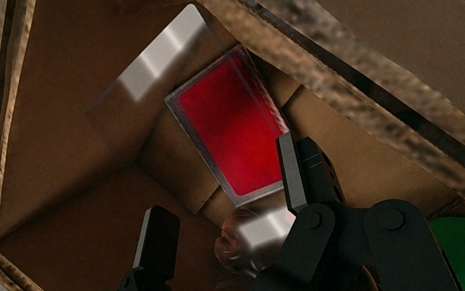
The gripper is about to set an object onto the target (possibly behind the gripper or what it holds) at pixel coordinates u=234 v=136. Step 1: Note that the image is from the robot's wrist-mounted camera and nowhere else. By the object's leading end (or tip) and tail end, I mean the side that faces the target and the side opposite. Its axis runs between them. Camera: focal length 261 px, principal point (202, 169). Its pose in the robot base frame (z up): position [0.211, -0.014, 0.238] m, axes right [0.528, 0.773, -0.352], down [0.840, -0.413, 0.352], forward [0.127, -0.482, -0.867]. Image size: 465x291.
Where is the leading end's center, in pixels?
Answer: (204, 172)

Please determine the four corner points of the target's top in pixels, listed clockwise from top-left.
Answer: (166, 100), (236, 46), (309, 175), (232, 207)

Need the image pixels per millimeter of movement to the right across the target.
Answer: 1.1

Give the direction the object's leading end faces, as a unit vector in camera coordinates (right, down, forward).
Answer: [0.41, -0.37, 0.83]

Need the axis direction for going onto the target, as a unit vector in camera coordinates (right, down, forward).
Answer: [0.35, -0.35, 0.87]

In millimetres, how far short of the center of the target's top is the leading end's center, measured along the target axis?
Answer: Hard to tell from this far: about 98 to 123 mm. A closer look would help.

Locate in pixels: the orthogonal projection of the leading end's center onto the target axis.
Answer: (187, 183)

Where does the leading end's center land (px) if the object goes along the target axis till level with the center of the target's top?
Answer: (246, 128)

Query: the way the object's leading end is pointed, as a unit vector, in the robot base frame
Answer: [0.01, 0.07, -1.00]

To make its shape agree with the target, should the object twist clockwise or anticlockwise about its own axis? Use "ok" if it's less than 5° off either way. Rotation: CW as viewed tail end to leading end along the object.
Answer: ok

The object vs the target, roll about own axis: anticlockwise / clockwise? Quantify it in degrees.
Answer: anticlockwise, 2.2°

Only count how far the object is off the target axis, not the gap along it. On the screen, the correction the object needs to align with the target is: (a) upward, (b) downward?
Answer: (b) downward

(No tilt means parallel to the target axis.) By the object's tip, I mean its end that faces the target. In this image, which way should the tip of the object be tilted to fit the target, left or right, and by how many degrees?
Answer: Left, 3.7 degrees

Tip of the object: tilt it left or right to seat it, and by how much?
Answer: Left by 3.7°

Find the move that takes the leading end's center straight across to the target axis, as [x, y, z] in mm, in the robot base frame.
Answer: [0.9, -12.7, 0.0]

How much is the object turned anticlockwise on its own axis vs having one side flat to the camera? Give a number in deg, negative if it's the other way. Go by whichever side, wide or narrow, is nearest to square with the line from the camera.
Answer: -11.3
